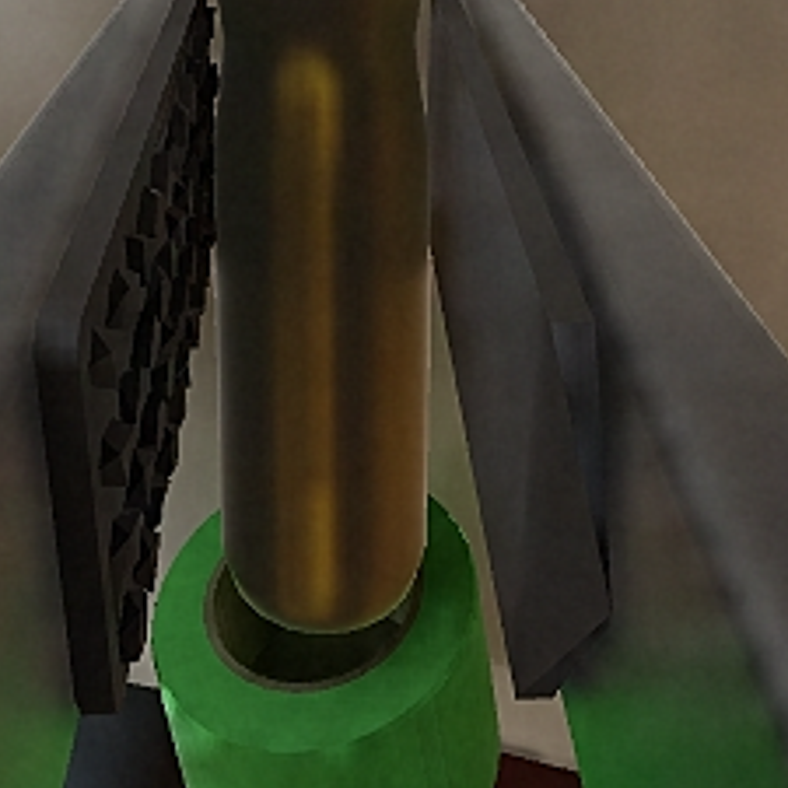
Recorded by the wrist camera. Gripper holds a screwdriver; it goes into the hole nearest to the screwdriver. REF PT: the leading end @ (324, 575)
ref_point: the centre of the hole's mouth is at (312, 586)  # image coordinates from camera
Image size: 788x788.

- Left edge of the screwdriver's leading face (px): (237, 587)
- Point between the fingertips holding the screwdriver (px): (320, 96)
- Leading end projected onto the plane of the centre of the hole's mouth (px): (329, 600)
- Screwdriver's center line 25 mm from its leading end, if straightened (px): (282, 363)
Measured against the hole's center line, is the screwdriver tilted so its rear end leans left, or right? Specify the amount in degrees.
Right, 9°
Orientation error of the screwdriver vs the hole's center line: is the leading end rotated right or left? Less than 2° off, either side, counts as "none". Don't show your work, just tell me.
Left
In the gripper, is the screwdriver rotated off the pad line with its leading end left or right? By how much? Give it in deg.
0°
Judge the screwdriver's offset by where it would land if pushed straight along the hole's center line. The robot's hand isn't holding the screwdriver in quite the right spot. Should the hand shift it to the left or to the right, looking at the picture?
It should shift it to the left.
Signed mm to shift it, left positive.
1.3 mm
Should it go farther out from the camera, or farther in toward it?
Farther out from the camera, 2.2 mm.
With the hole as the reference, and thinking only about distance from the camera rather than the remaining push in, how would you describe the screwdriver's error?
Closer to the camera than the target
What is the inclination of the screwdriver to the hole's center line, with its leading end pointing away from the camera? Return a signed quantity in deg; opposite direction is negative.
-5
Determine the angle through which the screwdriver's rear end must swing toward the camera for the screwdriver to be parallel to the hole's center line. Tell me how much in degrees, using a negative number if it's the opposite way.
5
